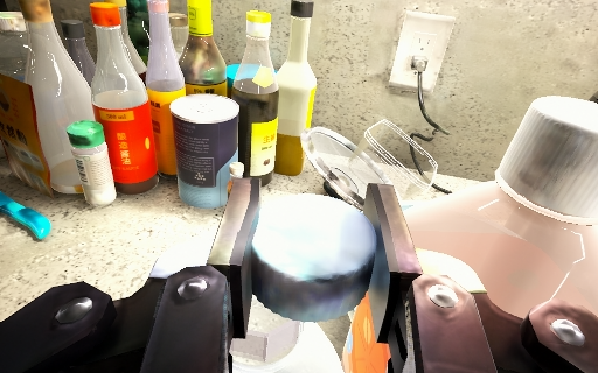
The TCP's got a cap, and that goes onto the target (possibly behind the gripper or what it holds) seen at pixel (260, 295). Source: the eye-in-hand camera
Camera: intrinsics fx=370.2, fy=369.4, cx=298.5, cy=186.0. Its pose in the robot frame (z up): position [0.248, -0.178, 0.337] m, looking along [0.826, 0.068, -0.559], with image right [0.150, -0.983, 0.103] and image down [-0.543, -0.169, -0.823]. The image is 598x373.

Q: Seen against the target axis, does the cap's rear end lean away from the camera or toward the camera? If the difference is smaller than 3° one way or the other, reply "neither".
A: neither
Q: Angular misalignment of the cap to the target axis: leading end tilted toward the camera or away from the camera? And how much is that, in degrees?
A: 0.0°
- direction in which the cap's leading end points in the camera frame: [-0.05, 0.83, 0.56]
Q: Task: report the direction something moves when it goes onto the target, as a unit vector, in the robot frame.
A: [0.00, 0.00, -1.00]
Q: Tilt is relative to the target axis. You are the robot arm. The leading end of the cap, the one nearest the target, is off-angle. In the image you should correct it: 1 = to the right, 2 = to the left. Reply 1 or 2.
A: 2
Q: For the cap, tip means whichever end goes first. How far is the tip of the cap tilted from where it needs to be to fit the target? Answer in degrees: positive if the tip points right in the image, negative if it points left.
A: +3.2°
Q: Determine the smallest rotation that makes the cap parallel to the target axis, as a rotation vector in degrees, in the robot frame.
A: [3, 0, 0]
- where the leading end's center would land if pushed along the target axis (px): [302, 301]
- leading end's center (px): [308, 270]
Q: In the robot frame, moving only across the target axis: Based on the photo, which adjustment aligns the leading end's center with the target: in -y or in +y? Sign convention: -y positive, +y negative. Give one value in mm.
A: -12
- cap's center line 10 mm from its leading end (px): [310, 242]
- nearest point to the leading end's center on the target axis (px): [262, 264]
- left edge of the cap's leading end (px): [247, 266]
